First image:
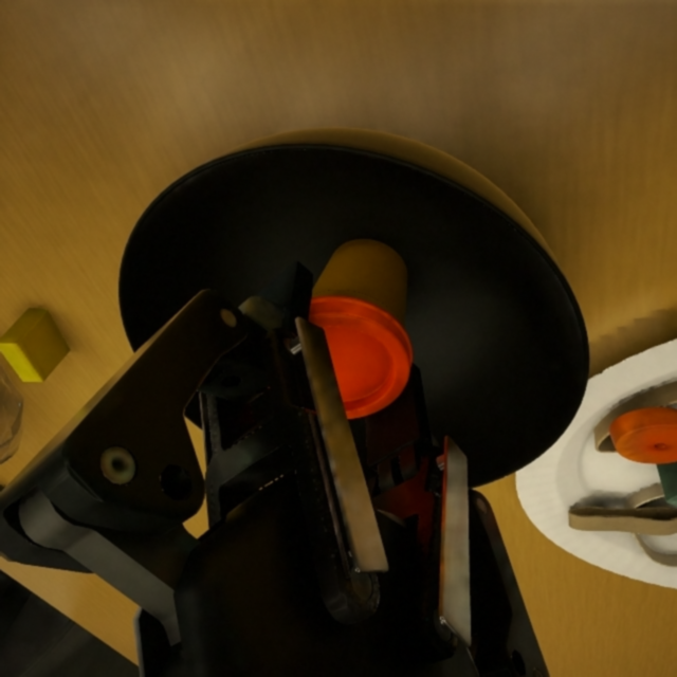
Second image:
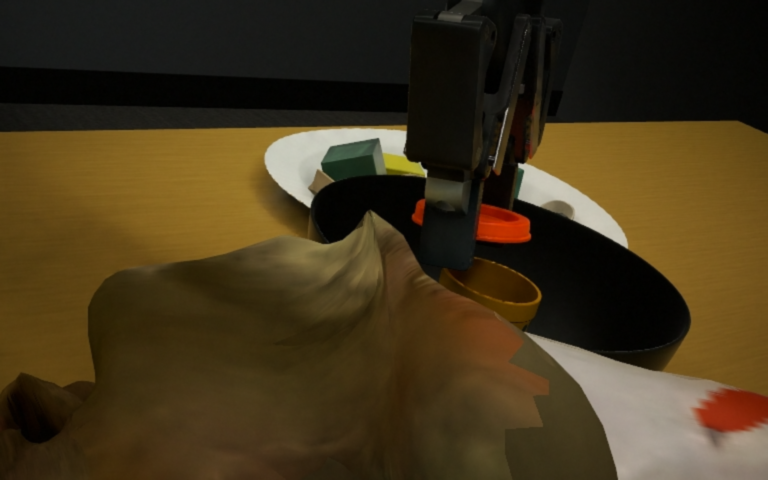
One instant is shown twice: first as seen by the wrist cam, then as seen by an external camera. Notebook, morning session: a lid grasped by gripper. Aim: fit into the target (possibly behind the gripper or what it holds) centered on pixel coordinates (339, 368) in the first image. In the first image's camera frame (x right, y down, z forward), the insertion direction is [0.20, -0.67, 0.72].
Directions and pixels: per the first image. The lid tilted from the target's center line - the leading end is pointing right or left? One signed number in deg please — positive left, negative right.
11
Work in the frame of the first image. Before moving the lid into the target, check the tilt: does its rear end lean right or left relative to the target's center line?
right
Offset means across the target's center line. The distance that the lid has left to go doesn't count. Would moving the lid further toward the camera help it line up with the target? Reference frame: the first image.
No
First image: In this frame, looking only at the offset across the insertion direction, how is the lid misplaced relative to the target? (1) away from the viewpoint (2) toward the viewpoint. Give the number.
2
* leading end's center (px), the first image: (334, 356)
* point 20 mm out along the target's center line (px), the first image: (327, 409)
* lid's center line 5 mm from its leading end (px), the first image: (334, 367)
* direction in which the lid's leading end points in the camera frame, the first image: [0.01, -0.69, 0.73]
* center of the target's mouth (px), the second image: (500, 257)
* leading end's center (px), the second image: (471, 229)
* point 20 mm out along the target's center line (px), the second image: (513, 215)
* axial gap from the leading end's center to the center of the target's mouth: 12 mm
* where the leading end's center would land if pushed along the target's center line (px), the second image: (463, 254)
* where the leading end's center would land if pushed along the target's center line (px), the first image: (341, 332)
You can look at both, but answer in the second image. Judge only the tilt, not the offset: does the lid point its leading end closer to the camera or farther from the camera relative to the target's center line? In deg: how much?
closer, 9 degrees
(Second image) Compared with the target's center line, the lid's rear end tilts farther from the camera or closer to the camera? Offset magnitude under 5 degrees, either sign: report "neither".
farther
